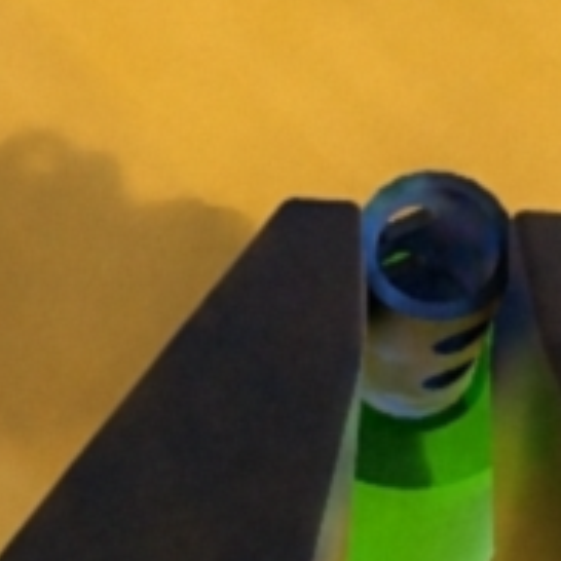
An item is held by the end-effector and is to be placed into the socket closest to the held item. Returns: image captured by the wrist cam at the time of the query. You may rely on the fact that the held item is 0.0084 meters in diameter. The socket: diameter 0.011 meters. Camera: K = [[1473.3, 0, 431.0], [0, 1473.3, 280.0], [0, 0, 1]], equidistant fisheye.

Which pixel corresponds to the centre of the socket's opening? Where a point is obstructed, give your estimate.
(406, 357)

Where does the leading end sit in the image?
(408, 354)

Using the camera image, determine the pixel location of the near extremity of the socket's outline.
(395, 432)

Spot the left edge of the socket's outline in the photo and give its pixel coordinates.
(323, 345)

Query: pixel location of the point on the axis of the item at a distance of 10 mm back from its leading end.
(422, 299)

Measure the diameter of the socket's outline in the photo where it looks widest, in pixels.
168

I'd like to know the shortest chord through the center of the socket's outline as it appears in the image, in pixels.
148

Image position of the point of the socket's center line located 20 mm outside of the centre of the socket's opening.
(430, 185)

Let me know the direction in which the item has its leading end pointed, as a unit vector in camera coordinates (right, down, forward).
[-0.09, 0.36, 0.93]

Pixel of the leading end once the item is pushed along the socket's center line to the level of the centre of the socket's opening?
(404, 382)

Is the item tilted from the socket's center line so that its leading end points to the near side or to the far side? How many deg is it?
9° to the far side

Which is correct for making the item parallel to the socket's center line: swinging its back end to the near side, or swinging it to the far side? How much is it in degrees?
9° to the far side

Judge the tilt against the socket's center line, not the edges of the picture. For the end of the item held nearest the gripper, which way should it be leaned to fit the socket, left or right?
left

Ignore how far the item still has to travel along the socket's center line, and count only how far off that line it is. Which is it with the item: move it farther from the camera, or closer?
Move it farther from the camera, 2 mm.

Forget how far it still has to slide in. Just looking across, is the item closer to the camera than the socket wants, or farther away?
closer
